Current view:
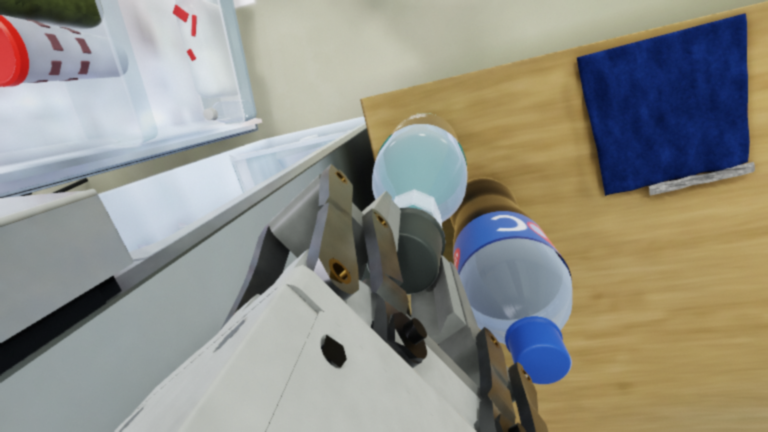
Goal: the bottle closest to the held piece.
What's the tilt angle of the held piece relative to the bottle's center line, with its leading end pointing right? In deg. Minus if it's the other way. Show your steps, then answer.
Leading end at (409, 240)
20 mm back along its center line: (403, 259)
If it were straight, that would be at (407, 258)
The difference has a component of 3.5 px left
At about 2.09 px/mm, that's 3.5 / 2.09 = 1.7 mm
Its back end leans asin(1.7 / 20) = 5° that way, so its leading end points right
So: 5
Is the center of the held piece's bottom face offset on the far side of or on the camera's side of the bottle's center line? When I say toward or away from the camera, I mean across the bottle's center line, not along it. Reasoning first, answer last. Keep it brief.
Leading end at (409, 240), bottle at (412, 229)
Gap along the axis ≈ 3.0 mm
Pushed straight on, it lands at (409, 237)
Its miss has a component of 8.3 px away from the camera
Scale that way ≈ 1.69 px/mm
Offset = 8.3 / 1.69 = 4.9 mm
So: far side
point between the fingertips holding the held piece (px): (405, 244)
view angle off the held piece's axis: 29°
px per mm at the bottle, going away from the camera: 1.7
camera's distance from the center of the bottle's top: 18.3 cm
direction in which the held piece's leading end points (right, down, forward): [0.22, -0.40, 0.89]
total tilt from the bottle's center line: 6°
